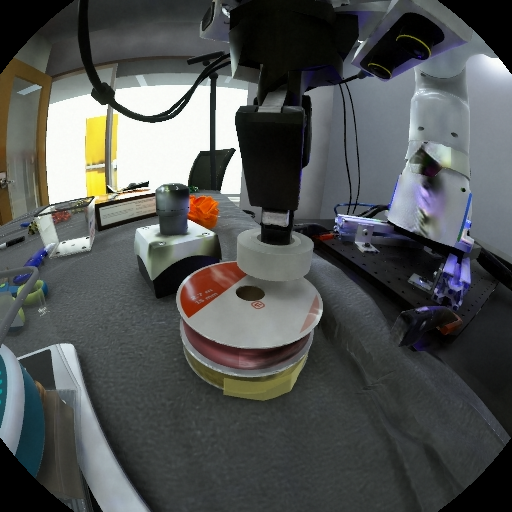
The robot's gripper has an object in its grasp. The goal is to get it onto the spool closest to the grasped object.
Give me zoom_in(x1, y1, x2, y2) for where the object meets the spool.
zoom_in(70, 190, 360, 480)
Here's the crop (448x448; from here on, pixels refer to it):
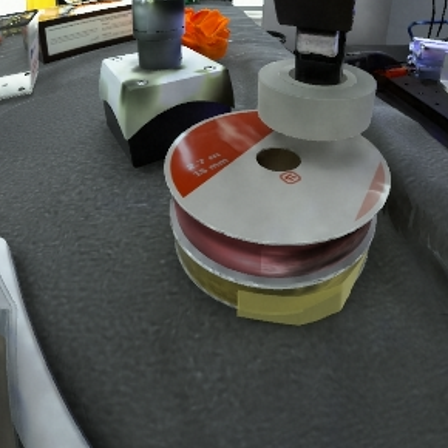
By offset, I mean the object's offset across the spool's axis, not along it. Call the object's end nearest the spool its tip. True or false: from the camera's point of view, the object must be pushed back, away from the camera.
False
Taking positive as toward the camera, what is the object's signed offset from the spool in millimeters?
-22.7 mm
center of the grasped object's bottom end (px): (314, 112)
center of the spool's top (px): (278, 157)
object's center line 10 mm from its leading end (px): (316, 93)
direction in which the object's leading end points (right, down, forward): [-0.05, 0.91, 0.41]
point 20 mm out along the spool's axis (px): (281, 117)
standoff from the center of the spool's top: 0.0127 m
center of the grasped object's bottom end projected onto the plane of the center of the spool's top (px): (311, 135)
